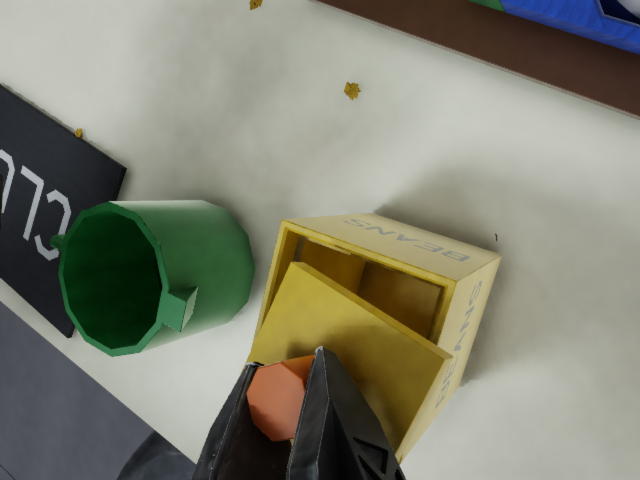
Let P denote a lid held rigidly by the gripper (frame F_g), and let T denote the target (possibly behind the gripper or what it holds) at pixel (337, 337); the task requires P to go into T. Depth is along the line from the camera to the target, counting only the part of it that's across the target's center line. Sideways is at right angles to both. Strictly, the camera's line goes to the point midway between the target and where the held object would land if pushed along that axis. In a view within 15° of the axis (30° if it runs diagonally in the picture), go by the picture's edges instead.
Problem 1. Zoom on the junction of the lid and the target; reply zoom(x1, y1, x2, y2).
zoom(170, 130, 520, 480)
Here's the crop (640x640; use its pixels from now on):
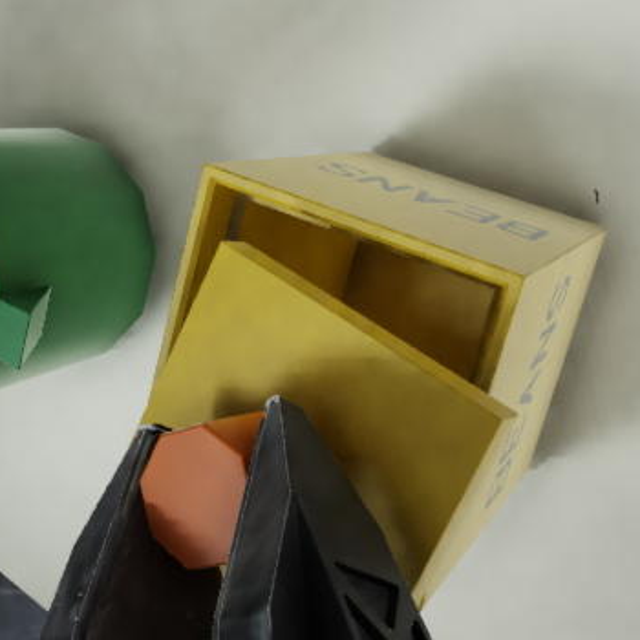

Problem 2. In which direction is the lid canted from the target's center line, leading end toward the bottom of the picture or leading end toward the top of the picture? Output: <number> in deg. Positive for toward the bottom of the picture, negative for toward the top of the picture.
9

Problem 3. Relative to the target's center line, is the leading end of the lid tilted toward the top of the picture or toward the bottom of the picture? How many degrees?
Down, 9°

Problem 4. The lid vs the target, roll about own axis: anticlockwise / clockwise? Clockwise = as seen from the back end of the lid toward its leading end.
Clockwise

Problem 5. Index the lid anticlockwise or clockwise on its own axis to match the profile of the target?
Anticlockwise

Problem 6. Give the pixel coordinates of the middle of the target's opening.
(307, 379)

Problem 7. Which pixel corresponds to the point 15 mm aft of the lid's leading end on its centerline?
(246, 481)

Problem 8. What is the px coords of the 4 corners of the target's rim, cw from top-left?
(211, 179), (505, 285), (409, 595), (145, 456)

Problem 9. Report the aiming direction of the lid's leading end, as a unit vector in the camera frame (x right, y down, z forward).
[0.53, 0.08, 0.85]

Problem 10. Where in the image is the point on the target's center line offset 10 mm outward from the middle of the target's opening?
(275, 396)

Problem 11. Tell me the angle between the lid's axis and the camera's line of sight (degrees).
31°

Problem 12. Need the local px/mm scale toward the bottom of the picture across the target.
6.8

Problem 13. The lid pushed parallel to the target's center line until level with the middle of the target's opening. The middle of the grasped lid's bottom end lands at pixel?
(335, 443)

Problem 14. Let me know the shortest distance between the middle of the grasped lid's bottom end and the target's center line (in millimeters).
10.1 mm
